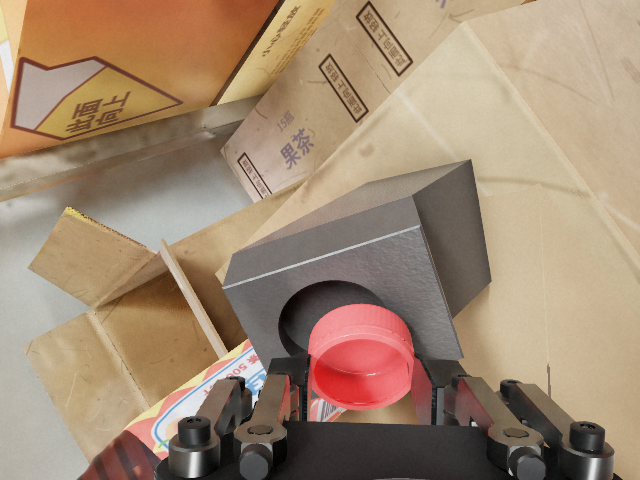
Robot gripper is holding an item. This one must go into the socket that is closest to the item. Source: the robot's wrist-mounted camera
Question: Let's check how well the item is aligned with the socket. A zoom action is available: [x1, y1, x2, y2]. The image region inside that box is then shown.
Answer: [220, 160, 500, 440]
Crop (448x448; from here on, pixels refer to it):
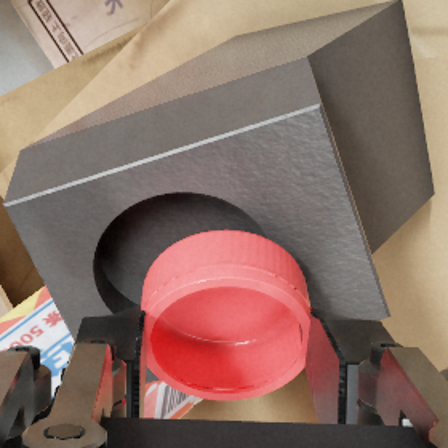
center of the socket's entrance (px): (183, 270)
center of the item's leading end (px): (224, 287)
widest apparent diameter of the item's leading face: 159 px
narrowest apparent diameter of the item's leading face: 116 px
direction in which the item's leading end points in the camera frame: [0.02, -0.56, 0.83]
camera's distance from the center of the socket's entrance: 23.3 cm
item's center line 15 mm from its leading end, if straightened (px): (226, 327)
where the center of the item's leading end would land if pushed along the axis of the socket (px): (223, 278)
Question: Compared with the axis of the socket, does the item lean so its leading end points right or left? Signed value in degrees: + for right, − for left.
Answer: +1
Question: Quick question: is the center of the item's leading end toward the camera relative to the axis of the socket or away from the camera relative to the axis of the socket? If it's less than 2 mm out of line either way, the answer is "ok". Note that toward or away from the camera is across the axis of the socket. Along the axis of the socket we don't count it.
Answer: away
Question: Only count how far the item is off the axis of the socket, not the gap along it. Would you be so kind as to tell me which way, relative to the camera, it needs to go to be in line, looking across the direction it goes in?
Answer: Toward the camera
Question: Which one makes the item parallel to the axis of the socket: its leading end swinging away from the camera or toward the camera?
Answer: away
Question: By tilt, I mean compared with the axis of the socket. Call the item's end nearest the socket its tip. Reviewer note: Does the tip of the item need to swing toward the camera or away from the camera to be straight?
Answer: The tip needs to swing 7° away from the camera.
